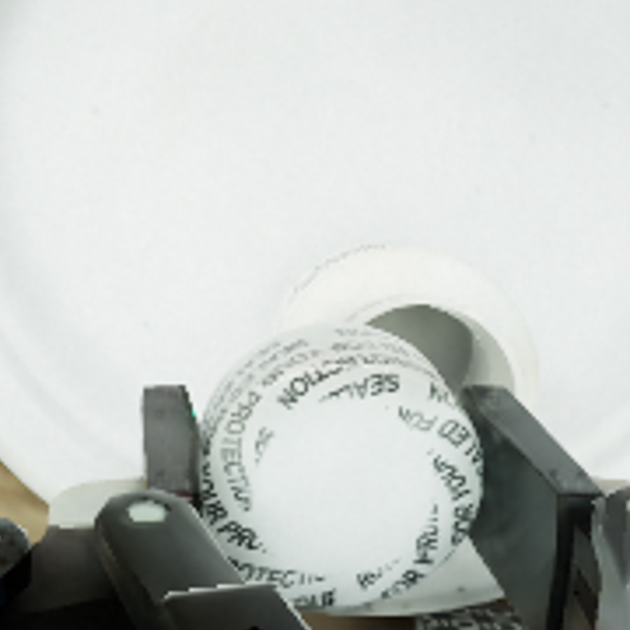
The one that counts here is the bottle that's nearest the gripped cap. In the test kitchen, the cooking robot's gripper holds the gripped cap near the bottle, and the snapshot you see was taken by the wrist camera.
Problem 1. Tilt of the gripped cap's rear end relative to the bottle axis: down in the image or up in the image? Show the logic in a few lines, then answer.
Leading end at (325, 433)
10 mm back along its center line: (337, 467)
If it were straight, that would be at (329, 447)
The difference has a component of 21.3 px down in the image
At about 6.91 px/mm, that's 21.3 / 6.91 = 3.1 mm
Its rear end leans asin(3.1 / 10) = 18° that way, so its leading end points up in the image
Answer: Down

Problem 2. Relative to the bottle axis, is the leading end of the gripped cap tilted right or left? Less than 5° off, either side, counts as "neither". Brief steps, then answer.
Leading end at (325, 433)
10 mm back along its center line: (337, 467)
If it were straight, that would be at (329, 447)
The difference has a component of 8.1 px right
At about 7.02 px/mm, that's 8.1 / 7.02 = 1.2 mm
Its rear end leans asin(1.2 / 10) = 7° that way, so its leading end points left
Answer: Left

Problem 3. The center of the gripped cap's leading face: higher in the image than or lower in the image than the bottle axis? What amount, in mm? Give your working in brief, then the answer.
Leading end at (325, 433), bottle at (422, 395)
Gap along the axis ≈ 6.6 mm
Pushed straight on, it lands at (323, 426)
Its miss has a component of 33.0 px down in the image
Scale that way ≈ 6.3 px/mm
Offset = 33.0 / 6.3 = 5.2 mm
Answer: Lower, 5.2 mm
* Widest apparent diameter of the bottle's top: 206 px
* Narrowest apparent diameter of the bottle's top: 198 px
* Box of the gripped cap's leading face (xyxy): [201, 319, 450, 540]
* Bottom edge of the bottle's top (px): (422, 495)
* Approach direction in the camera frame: [0.12, -0.01, 0.99]
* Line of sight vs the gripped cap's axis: 30°
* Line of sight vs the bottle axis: 12°
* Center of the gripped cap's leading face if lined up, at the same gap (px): (428, 401)
